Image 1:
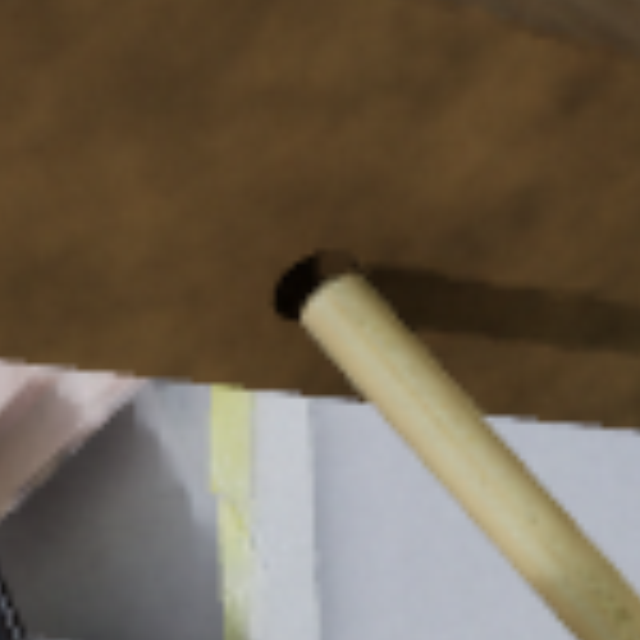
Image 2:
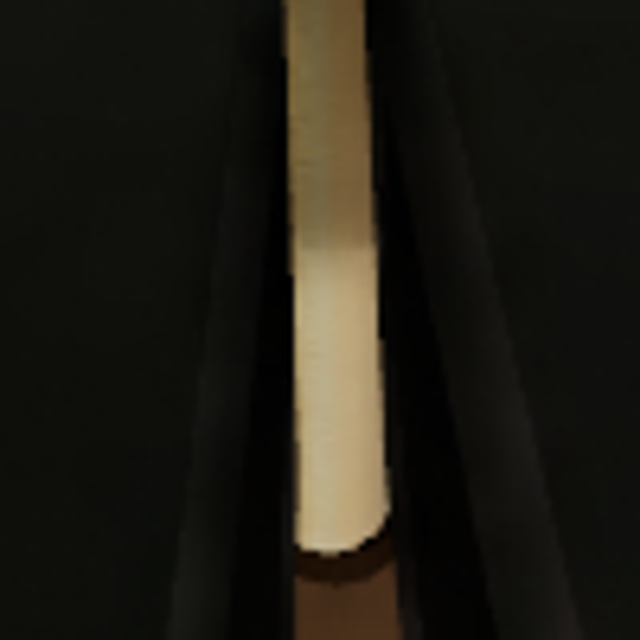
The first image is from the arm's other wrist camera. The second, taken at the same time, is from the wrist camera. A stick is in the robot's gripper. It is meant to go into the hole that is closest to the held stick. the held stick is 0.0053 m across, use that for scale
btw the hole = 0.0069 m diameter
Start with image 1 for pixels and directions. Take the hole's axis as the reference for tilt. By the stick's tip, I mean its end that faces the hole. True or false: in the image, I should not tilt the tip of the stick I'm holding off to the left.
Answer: True
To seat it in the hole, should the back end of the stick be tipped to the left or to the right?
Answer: left
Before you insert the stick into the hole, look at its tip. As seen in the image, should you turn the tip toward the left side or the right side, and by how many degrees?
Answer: The right side, 10 degrees
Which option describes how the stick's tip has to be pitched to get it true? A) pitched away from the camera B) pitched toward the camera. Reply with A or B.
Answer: A
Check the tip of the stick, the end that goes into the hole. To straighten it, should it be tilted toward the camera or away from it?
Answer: Away from it
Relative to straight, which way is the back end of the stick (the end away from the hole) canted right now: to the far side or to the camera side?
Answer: Far side
